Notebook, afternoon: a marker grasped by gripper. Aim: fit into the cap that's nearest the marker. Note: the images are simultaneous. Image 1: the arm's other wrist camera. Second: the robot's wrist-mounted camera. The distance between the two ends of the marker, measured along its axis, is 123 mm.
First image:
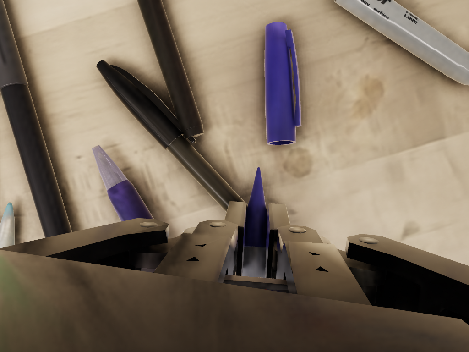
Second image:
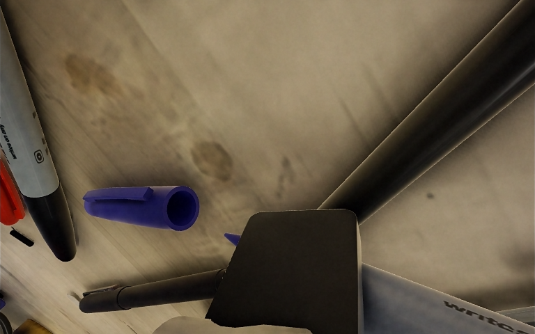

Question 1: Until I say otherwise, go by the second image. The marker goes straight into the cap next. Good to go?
No. Swing the marker's back end 11.6° up in the image and 4.2° away from the camera, pivoting on its leading end. Shift the marker 5.8 mm up in the image and 7.6 mm toward the camera. Then push it straight in.
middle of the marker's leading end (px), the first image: (258,167)
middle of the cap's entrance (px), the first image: (281,142)
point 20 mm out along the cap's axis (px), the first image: (283,192)
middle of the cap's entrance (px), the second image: (182,208)
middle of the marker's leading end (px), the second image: (225,234)
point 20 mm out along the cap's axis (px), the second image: (238,211)
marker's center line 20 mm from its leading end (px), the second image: (283,261)
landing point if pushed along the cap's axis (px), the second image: (201,231)
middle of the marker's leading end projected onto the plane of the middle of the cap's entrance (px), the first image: (257,144)
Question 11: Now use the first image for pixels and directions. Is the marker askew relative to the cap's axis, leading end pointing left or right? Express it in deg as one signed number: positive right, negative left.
4.6
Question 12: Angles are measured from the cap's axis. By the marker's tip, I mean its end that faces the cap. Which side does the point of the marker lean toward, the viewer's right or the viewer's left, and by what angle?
The viewer's right, 4.6°
